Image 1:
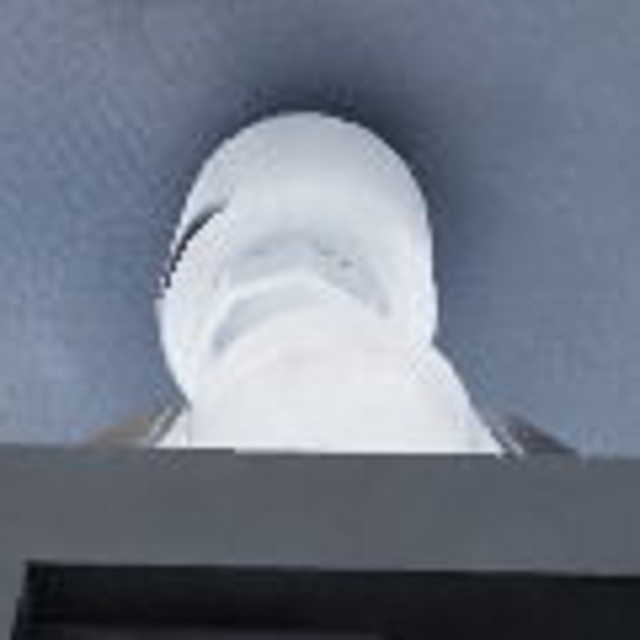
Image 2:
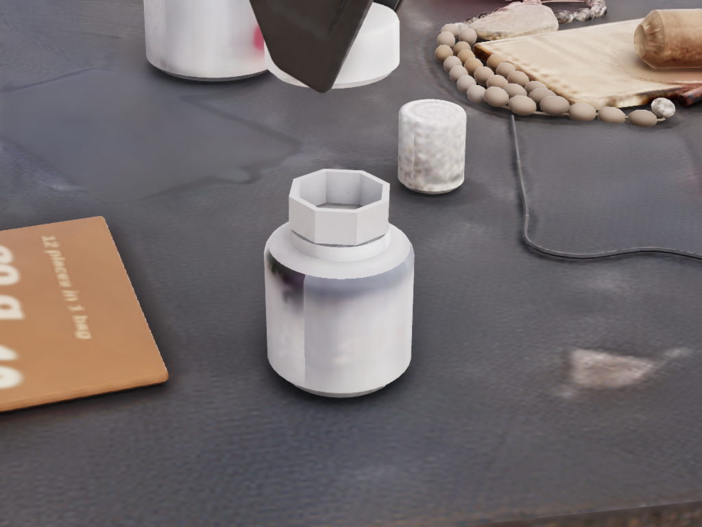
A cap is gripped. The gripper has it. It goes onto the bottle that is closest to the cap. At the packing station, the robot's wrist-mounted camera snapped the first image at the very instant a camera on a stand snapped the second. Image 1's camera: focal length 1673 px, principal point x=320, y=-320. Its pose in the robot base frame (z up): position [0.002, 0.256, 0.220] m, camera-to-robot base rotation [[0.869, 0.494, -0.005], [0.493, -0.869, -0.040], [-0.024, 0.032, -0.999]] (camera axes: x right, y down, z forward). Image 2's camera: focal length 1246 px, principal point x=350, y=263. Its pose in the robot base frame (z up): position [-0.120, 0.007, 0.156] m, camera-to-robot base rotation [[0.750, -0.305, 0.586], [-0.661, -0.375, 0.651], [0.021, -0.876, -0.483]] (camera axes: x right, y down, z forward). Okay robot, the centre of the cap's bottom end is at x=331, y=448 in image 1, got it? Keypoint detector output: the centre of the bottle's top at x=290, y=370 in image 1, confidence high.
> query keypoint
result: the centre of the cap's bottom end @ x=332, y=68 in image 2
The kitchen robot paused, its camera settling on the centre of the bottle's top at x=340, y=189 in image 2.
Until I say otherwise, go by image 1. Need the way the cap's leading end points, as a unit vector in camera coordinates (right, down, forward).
[0.02, 0.01, 1.00]

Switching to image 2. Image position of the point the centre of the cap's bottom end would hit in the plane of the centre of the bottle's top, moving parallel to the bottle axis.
x=331, y=177

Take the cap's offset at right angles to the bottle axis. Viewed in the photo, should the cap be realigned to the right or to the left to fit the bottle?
Right

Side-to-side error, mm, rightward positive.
-2.0 mm

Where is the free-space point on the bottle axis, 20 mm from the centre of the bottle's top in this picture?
x=341, y=99

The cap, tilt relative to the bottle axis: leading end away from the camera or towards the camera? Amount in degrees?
1.1° towards

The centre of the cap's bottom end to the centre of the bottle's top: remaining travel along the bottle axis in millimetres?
24.4 mm

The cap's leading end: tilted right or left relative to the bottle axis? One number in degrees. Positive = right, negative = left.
2.2

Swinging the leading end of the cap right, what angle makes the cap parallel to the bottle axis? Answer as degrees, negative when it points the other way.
-2.2

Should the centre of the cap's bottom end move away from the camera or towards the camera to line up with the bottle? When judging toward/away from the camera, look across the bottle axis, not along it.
Towards

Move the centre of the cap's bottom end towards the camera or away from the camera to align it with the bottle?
Towards

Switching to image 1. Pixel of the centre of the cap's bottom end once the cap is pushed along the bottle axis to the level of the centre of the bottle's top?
x=335, y=335

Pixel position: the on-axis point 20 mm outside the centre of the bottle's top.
x=281, y=464
